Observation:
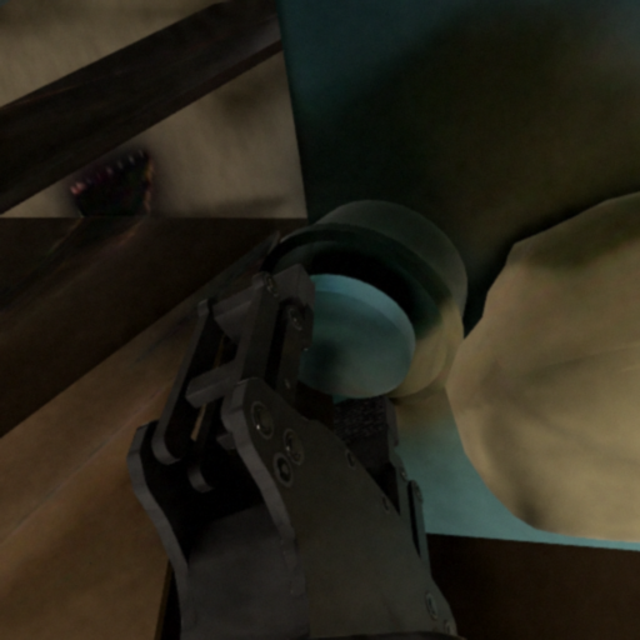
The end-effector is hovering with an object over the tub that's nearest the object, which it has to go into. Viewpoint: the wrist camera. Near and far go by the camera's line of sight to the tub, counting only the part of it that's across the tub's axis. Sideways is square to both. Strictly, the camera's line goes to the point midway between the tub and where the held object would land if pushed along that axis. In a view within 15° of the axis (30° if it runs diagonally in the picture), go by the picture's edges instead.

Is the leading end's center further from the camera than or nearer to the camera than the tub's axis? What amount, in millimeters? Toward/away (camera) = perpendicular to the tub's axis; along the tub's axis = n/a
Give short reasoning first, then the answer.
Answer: Leading end at (344, 327), tub at (352, 325)
Gap along the axis ≈ 13.0 mm
Pushed straight in, it lands at (361, 301)
Its miss has a component of 24.4 px nearer to the camera
Scale that way ≈ 2.2 px/mm
Offset = 24.4 / 2.2 = 11.1 mm
Answer: nearer, 11.1 mm
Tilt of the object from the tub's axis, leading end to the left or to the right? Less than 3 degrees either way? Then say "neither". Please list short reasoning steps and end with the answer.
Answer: Leading end at (344, 327)
10 mm back along its center line: (335, 350)
If it were straight, that would be at (330, 347)
The difference has a component of 5.1 px to the right
At about 3.44 px/mm, that's 5.1 / 3.44 = 1.5 mm
Its back end leans asin(1.5 / 10) = 9° that way, so its leading end points to the left
Answer: left
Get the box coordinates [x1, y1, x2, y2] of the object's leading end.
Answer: [277, 271, 414, 375]
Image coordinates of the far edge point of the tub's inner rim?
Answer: (318, 376)
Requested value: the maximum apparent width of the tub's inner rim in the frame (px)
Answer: 196 px
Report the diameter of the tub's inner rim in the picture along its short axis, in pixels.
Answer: 136 px
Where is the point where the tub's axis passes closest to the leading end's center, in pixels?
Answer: (336, 350)
